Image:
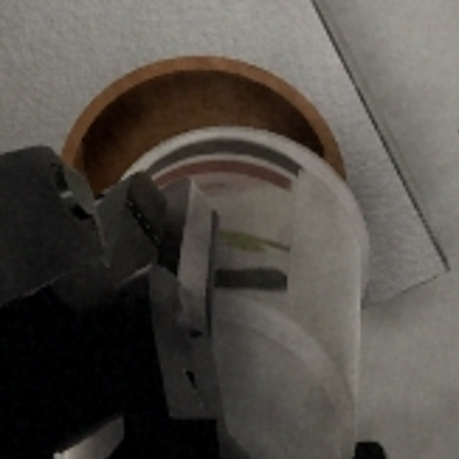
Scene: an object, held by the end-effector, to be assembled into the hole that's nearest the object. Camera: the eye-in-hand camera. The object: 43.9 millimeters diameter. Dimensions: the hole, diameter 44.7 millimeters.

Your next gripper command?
Tilt the object's back end 5° right and 3° toward the camera, pivoting on its leading end. Move the object 5.8 mm left and 5.3 mm toward the camera. Then slide it straight in.
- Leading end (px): (234, 248)
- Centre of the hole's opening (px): (200, 195)
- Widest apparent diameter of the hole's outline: 264 px
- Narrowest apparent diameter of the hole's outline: 246 px
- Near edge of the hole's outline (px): (203, 69)
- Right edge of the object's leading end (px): (369, 257)
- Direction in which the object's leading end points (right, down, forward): [0.11, -0.29, 0.95]
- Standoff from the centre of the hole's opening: 9.2 mm
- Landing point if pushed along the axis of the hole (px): (234, 225)
